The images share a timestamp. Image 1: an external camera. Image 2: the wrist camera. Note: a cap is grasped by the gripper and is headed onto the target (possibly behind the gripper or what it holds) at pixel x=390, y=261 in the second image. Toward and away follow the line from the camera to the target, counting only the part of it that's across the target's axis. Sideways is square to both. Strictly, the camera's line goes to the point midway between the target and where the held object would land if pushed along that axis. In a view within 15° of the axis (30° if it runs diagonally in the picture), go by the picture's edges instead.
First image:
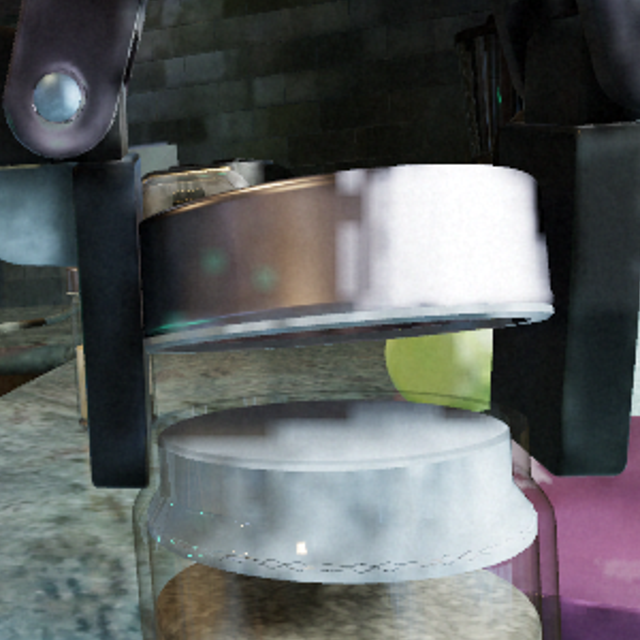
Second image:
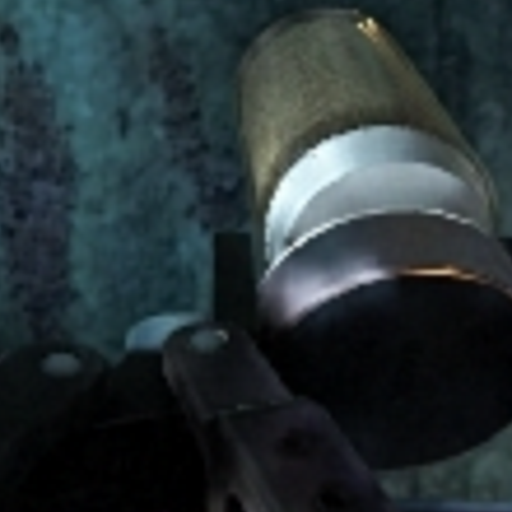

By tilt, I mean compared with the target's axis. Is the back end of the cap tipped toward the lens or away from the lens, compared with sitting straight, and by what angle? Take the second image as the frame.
Away from the lens, 9.1°

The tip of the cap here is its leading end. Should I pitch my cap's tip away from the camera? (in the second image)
Yes.

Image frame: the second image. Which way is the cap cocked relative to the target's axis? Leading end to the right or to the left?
right

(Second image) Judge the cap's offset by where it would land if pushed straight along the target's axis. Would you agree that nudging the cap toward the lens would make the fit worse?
No

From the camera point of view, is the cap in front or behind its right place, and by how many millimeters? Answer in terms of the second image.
Behind, 3.7 mm
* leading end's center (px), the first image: (332, 337)
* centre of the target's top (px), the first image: (323, 419)
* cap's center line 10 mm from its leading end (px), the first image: (323, 252)
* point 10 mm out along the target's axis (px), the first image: (318, 330)
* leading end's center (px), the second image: (384, 314)
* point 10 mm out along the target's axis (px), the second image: (403, 294)
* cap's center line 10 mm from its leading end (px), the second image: (396, 360)
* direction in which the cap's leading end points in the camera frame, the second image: [-0.06, -0.55, 0.83]
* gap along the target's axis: 8.5 mm
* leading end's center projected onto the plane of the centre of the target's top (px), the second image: (374, 286)
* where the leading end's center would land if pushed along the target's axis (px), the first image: (336, 410)

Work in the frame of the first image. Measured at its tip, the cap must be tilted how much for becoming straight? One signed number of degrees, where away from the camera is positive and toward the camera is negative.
+9.3°

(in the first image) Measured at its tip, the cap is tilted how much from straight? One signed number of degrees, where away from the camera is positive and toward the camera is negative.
-9.3°
